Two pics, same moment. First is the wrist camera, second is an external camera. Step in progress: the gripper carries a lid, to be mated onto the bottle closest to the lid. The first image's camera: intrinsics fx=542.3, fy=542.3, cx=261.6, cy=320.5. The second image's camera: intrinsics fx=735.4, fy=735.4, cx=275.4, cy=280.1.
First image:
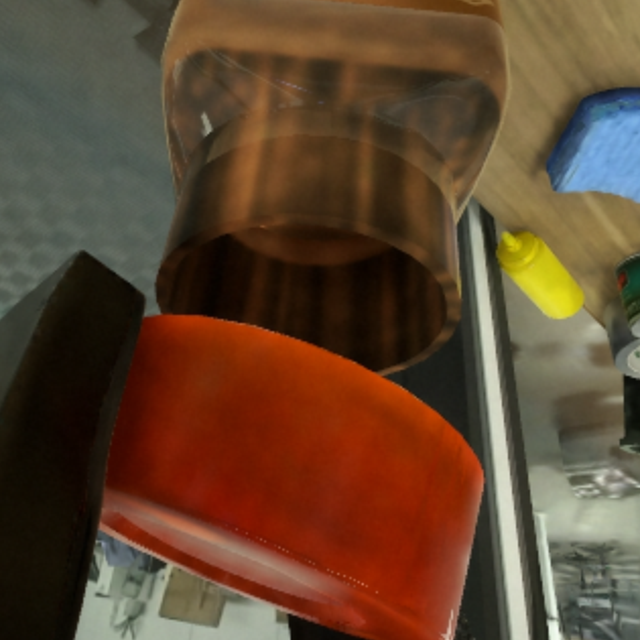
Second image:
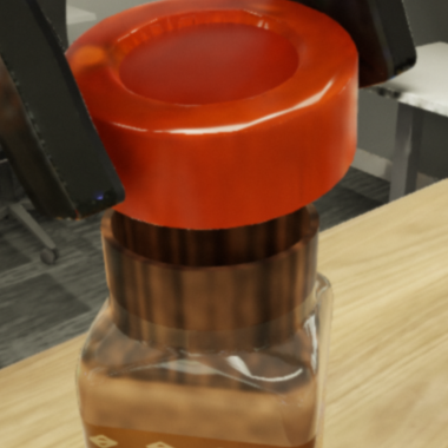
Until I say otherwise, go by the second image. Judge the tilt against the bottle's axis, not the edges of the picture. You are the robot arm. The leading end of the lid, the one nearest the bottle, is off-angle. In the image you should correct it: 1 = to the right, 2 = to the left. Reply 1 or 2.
2

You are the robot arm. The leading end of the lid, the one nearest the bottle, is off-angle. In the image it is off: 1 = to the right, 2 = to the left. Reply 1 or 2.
1

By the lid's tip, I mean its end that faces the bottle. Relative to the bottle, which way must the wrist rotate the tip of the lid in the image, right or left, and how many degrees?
Left, 4 degrees

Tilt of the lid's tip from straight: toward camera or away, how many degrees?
Away, 13°

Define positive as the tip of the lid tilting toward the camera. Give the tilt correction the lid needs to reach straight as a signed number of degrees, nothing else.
13

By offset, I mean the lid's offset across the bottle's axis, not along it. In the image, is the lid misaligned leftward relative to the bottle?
No

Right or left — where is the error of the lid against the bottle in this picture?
Right

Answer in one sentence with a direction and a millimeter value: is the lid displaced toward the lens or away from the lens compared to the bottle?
It is displaced 2 mm toward the lens.

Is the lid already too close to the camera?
Yes
